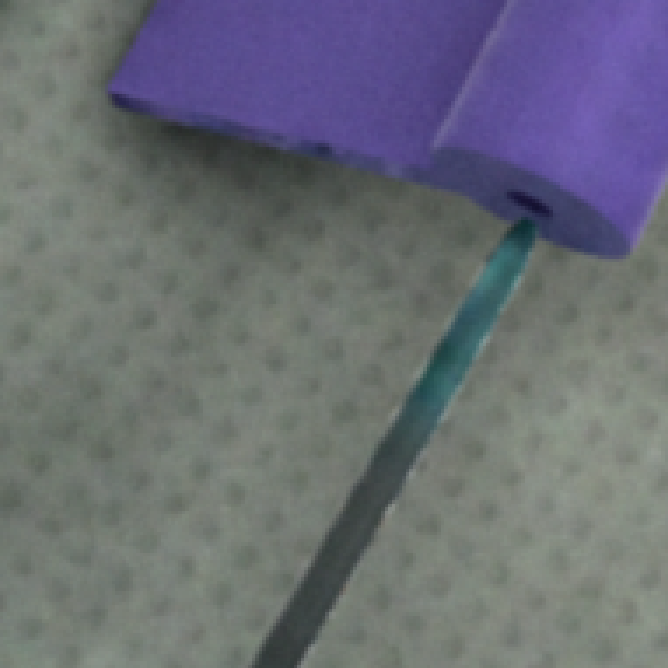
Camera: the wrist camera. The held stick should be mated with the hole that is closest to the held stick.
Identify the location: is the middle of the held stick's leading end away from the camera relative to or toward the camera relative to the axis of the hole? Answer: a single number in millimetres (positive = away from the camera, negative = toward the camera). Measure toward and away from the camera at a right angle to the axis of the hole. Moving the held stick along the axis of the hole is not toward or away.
3.8
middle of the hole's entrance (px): [529, 203]
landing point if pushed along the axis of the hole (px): [532, 217]
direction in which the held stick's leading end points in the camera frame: [0.50, -0.80, 0.33]
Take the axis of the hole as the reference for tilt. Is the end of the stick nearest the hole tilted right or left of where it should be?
right
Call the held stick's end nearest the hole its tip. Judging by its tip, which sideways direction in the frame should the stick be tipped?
Left
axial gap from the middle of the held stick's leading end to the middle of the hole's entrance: 0.6 mm
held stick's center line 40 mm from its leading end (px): [298, 624]
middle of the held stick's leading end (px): [529, 223]
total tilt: 5 degrees
